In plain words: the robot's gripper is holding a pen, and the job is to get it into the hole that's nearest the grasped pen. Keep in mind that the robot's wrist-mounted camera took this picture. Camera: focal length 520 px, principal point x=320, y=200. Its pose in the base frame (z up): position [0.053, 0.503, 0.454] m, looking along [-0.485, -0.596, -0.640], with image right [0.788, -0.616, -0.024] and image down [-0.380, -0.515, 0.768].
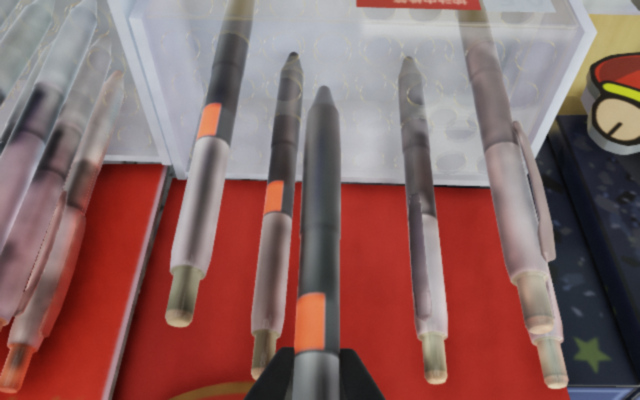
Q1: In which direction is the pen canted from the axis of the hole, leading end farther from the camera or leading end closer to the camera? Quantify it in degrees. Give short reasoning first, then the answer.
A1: If it were straight, the pen would be seen about 38° from end-on
It's seen about 39° from end-on
Its rear end leans 39 - 38 = 1° farther from the camera, so its leading end points closer to the camera
Final answer: 1° closer

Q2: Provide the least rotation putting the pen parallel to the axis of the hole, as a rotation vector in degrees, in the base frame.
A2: [-1, 1, 0]

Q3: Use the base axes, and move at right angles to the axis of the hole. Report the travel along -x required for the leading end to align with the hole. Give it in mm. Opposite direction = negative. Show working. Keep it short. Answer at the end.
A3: Move right ≈ 2.6 mm, along [0.78, -0.62, 0.00]
Move farther from the camera ≈ -2.3 mm, along [-0.62, -0.78, 0.00]
x: 2.6 × 0.78 + -2.3 × -0.62 = 3.5 mm
Final answer: -3.5

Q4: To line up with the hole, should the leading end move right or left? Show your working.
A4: Leading end at x=324, y=88, hole at x=332, y=51
Gap along the axis ≈ 16.8 mm
Pushed straight in, it lands at x=324, y=57
Its miss has a component of 7.5 px left
Scale that way ≈ 2.93 px/mm
Offset = 7.5 / 2.93 = 2.6 mm
Final answer: right

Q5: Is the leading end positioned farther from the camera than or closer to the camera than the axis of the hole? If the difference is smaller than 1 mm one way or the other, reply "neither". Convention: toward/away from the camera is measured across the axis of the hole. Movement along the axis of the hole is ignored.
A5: farther

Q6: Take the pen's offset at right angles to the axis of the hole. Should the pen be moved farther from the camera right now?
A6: No

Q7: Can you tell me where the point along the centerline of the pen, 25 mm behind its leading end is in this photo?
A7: x=322, y=143

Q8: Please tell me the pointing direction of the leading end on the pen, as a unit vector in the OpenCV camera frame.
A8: [0.02, -0.78, 0.62]

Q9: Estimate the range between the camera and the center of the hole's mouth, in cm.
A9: 18.4 cm

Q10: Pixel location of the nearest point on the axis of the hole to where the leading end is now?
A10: x=332, y=82
